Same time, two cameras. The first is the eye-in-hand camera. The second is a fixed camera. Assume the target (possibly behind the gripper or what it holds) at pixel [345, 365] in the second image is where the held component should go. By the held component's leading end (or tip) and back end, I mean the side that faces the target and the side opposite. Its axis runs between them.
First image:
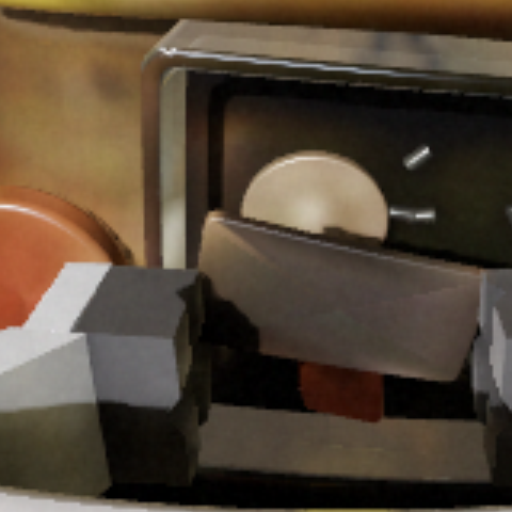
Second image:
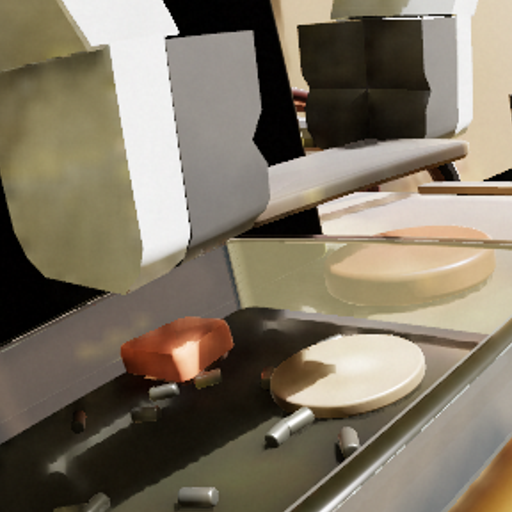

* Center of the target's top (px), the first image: (314, 221)
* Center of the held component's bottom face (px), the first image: (340, 297)
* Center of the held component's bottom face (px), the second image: (327, 183)
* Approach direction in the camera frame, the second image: [0.21, 0.88, 0.43]
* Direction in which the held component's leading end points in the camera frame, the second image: [0.17, 0.87, 0.47]
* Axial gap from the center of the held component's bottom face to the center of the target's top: 24.1 mm
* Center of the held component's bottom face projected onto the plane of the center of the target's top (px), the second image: (366, 385)
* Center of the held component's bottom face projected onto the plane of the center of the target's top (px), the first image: (343, 186)
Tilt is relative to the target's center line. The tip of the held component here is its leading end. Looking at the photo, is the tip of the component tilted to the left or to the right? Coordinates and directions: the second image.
To the left.
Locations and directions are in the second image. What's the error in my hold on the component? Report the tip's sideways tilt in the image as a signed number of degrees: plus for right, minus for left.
-2.3°
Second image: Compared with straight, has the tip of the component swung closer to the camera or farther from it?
farther
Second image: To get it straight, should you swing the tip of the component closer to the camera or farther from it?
closer
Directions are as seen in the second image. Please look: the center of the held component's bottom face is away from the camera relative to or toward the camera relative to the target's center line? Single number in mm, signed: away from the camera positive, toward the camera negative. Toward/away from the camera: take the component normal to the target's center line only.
-6.5
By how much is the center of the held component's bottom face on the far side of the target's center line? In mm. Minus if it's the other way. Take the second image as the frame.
-6.5
